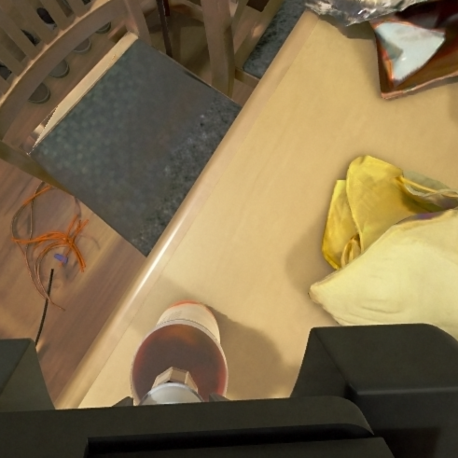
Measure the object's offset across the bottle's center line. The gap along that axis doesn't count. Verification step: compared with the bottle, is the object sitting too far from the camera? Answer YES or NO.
NO

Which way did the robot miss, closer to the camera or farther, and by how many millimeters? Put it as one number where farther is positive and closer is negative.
-7.4 mm

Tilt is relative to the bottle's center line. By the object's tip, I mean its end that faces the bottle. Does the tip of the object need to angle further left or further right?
Further right

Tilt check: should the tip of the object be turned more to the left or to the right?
right

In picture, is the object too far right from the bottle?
Yes

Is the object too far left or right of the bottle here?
right
